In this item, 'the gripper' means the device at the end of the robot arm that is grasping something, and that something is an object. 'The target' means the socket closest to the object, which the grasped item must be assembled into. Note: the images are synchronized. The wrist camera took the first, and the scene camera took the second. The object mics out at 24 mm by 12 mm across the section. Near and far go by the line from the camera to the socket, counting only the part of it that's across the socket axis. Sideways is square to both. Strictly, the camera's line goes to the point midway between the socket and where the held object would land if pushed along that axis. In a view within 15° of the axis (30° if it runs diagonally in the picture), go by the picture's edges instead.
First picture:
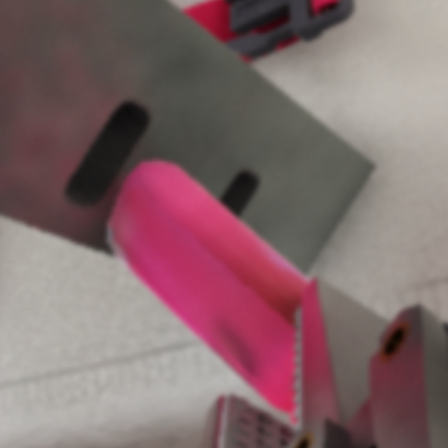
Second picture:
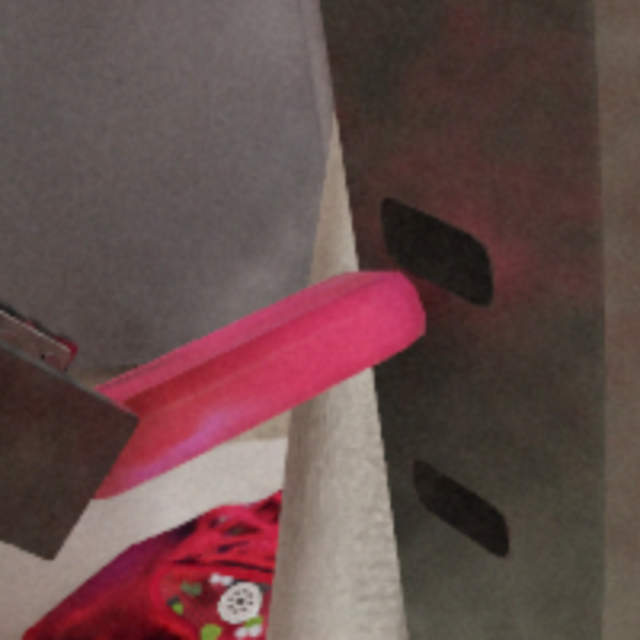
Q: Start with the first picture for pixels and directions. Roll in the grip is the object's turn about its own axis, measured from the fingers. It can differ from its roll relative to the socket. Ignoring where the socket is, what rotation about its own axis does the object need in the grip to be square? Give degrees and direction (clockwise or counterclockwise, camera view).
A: 12° clockwise

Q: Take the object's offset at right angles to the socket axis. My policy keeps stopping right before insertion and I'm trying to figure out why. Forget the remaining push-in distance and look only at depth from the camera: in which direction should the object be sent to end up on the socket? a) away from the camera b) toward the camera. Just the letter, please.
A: b

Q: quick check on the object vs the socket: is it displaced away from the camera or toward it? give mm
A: away from the camera, 9 mm

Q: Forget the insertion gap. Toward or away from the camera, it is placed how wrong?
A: Too far away from the camera

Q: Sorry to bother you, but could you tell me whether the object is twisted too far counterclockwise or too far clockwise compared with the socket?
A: Counterclockwise

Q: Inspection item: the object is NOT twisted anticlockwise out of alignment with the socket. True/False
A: False

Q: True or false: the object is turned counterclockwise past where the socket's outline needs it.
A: True

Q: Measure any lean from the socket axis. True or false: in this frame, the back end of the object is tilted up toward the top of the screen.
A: False

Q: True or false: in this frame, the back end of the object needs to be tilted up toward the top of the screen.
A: True

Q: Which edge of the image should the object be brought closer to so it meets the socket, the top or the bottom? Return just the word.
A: top
